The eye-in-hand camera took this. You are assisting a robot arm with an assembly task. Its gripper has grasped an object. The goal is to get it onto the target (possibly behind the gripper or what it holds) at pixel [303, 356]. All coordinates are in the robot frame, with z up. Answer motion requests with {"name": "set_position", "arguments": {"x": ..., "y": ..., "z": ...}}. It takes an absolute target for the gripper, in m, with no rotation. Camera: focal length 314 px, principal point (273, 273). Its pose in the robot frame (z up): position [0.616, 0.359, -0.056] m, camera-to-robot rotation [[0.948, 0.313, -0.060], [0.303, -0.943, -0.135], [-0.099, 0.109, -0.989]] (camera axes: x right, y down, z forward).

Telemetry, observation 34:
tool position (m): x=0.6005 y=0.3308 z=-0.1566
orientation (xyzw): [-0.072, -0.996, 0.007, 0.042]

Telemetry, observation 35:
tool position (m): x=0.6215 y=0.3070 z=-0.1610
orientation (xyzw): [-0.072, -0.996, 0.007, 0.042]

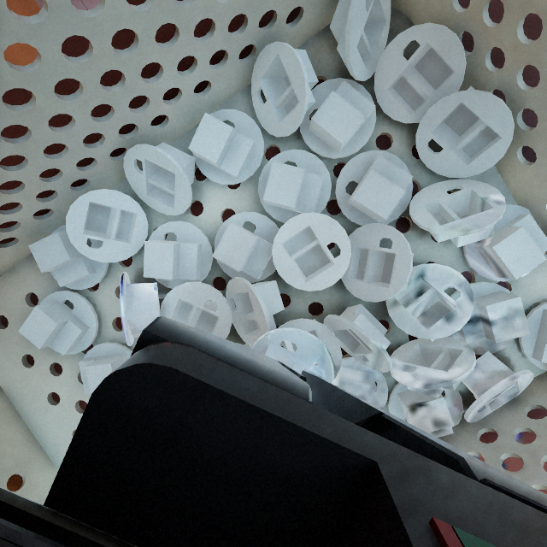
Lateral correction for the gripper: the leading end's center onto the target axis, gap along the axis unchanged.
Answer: {"name": "set_position", "arguments": {"x": 0.6272, "y": 0.3063, "z": -0.1610}}
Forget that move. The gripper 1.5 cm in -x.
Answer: {"name": "set_position", "arguments": {"x": 0.6065, "y": 0.3070, "z": -0.1610}}
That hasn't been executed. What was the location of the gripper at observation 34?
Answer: x=0.6005 y=0.3308 z=-0.1566
